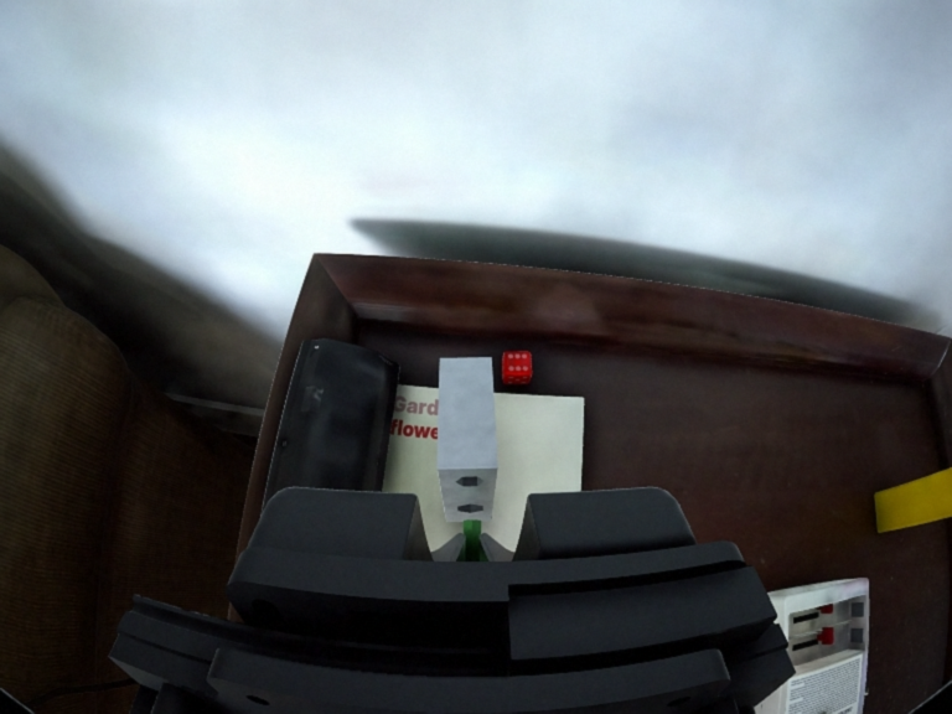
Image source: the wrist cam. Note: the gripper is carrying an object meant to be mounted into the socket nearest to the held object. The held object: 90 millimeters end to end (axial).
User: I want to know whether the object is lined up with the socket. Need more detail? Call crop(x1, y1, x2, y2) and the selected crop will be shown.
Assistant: crop(410, 480, 540, 610)
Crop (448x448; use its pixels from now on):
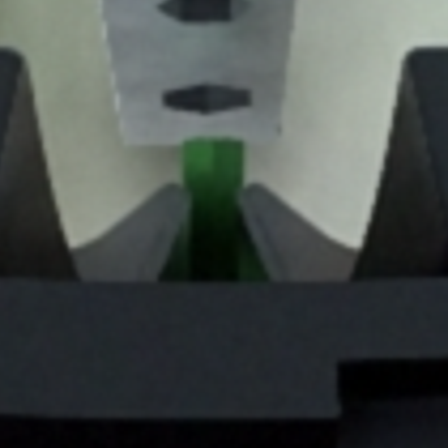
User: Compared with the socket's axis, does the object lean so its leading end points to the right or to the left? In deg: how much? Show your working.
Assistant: Leading end at (213, 141)
10 mm back along its center line: (213, 229)
If it were straight, that would be at (215, 227)
The difference has a component of 1.9 px to the left
At about 9.26 px/mm, that's 1.9 / 9.26 = 0.2 mm
Its rear end leans asin(0.2 / 10) = 1° that way, so its leading end points to the right
=> 1 degree right
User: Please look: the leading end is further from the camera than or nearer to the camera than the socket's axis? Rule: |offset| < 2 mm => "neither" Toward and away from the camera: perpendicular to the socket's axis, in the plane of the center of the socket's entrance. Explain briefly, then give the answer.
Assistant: Leading end at (213, 141), socket at (207, 99)
Gap along the axis ≈ 6.6 mm
Pushed straight in, it lands at (212, 86)
Its miss has a component of 13.2 px nearer to the camera
Scale that way ≈ 2.86 px/mm
Offset = 13.2 / 2.86 = 4.6 mm
=> nearer
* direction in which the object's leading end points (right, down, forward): [0.00, -0.88, 0.47]
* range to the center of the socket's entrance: 17.9 cm
